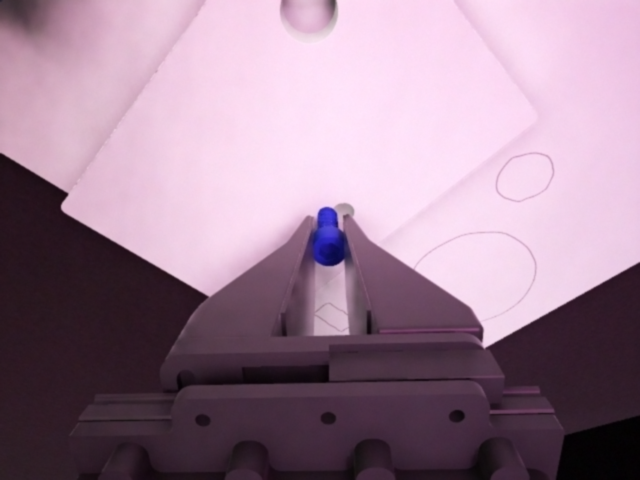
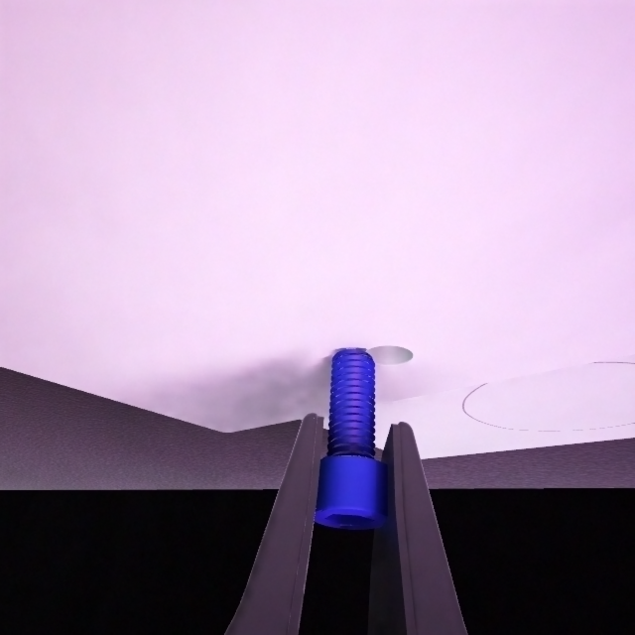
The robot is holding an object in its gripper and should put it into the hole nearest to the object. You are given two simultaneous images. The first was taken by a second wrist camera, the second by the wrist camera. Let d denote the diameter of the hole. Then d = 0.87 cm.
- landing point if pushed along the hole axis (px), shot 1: [327, 213]
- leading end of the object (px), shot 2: [353, 360]
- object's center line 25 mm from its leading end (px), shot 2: [350, 500]
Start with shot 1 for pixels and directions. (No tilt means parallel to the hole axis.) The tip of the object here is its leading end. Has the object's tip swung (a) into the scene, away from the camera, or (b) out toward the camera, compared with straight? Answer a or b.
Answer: a
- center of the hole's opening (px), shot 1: [343, 212]
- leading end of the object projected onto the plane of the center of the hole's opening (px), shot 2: [353, 354]
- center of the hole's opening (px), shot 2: [388, 356]
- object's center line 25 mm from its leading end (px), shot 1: [329, 247]
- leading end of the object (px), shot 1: [327, 215]
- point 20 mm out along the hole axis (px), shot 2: [389, 467]
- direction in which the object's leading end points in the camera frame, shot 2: [0.07, -0.81, 0.59]
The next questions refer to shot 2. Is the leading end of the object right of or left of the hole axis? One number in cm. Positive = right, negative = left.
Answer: -0.6
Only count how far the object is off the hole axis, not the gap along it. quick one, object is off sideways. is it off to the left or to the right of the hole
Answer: to the left
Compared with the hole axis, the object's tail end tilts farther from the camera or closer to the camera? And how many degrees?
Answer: closer, 7.9°
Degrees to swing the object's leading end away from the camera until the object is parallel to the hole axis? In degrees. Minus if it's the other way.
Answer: -7.9
